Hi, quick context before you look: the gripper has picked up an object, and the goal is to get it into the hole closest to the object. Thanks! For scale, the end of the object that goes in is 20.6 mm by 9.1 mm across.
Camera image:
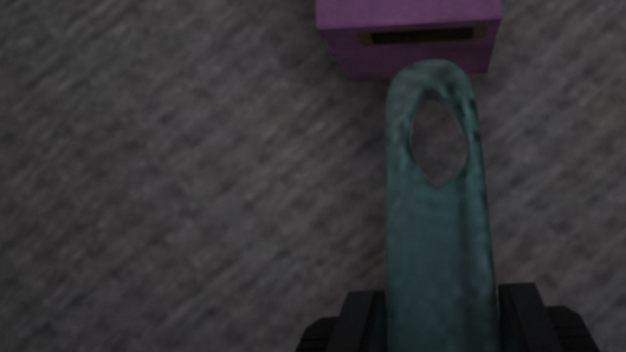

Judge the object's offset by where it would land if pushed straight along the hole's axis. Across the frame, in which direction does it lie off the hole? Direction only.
right

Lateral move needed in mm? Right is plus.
-1 mm

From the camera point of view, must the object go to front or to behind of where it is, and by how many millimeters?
To front, 3 mm

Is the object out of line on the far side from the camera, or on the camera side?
On the far side from the camera, 3 mm.

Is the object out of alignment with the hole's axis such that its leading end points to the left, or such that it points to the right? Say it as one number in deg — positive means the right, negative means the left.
0

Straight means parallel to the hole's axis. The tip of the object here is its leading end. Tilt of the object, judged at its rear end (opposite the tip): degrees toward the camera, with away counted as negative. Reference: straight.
5°

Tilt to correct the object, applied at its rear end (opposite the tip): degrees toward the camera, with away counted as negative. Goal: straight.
-5°
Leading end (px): [430, 63]
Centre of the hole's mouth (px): [422, 36]
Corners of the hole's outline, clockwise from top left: [369, 33], [474, 26], [472, 38], [373, 44]
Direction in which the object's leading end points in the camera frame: [-0.05, -0.96, 0.26]
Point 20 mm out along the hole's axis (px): [427, 130]
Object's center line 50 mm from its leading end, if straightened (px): [444, 305]
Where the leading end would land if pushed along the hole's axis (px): [428, 38]
